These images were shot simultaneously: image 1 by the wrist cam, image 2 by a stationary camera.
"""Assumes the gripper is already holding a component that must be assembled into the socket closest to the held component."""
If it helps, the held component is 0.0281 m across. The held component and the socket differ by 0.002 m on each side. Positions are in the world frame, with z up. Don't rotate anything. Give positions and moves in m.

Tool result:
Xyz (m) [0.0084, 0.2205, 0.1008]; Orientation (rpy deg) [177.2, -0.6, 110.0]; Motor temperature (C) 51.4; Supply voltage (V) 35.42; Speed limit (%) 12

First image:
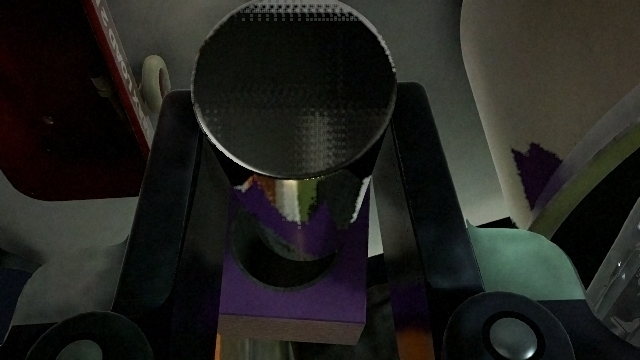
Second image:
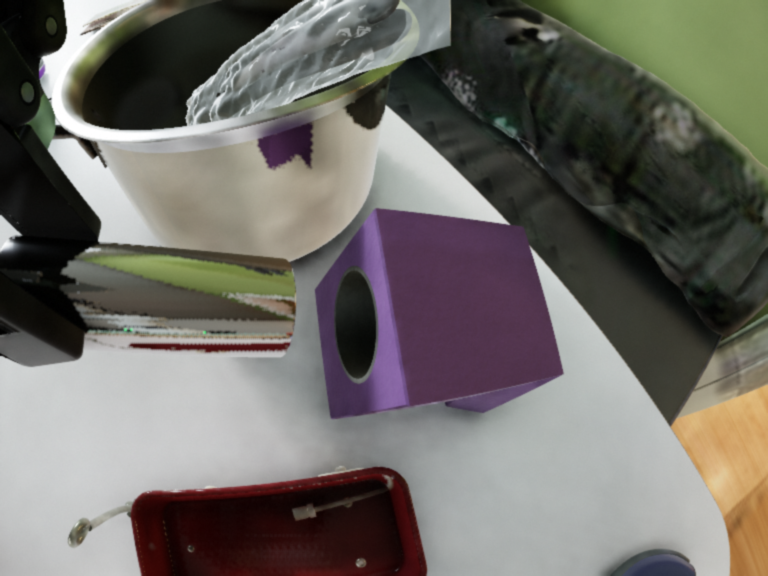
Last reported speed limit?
12%
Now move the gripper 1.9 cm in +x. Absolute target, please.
[0.0274, 0.2205, 0.1008]
